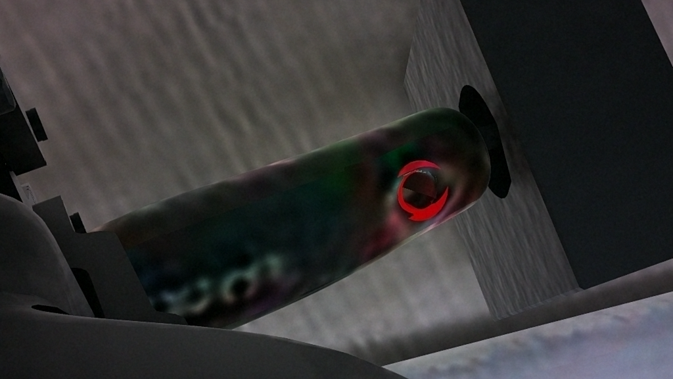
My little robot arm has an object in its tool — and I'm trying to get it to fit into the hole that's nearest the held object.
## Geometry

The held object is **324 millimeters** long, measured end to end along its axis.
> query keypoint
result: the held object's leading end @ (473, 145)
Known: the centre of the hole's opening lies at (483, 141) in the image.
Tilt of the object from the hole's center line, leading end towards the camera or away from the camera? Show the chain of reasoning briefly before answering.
If it were straight, the object would be seen about 76° from end-on
It's seen about 67° from end-on
Its rear end leans 76 - 67 = 9° towards the camera, so its leading end points away from the camera
Answer: away
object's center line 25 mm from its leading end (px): (381, 187)
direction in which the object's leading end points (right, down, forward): [0.89, -0.40, 0.22]
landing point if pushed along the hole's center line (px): (483, 141)
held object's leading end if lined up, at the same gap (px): (473, 144)
